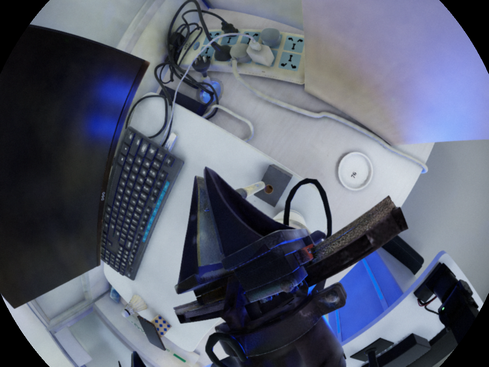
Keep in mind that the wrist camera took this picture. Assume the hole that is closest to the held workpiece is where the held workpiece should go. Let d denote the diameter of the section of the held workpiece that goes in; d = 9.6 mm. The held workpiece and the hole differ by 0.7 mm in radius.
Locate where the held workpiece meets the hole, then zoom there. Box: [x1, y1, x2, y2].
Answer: [210, 140, 310, 240]
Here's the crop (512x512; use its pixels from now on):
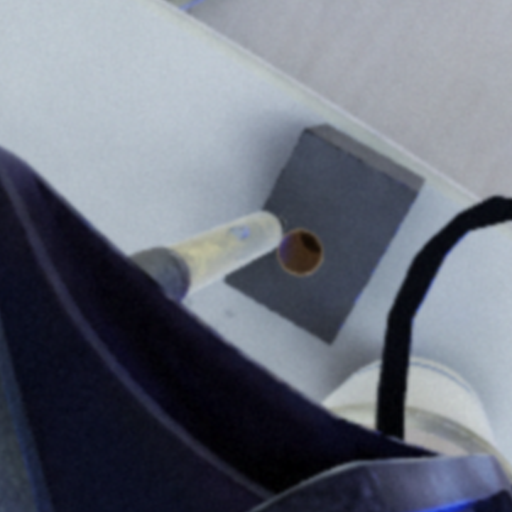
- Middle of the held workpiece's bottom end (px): (274, 226)
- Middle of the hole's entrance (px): (300, 252)
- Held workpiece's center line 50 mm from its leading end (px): (212, 254)
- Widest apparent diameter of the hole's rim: 43 px
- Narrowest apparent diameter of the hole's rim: 42 px
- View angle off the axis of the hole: 14°
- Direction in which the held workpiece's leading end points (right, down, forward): [0.34, -0.11, 0.93]
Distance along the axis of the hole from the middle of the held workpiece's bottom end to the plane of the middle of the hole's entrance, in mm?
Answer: Unclear when looking along the axis: roughly 0 to 20 mm. A side view would help.
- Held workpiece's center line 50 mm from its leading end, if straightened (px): (223, 262)
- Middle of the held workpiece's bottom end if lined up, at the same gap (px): (294, 258)
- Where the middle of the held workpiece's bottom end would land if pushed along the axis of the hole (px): (281, 221)
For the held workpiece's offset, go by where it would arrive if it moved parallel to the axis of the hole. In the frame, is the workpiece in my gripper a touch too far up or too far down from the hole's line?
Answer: up
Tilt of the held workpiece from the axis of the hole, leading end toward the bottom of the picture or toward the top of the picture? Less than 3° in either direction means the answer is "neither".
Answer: neither
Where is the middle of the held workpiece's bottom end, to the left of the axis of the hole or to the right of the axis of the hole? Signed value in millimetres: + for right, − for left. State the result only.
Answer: -5
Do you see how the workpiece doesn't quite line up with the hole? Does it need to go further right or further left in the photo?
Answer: It needs to go further right.
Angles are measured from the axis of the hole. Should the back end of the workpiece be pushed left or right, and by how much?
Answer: Right, 3°
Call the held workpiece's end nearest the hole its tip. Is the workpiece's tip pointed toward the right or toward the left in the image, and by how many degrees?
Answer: Toward the right, 3°
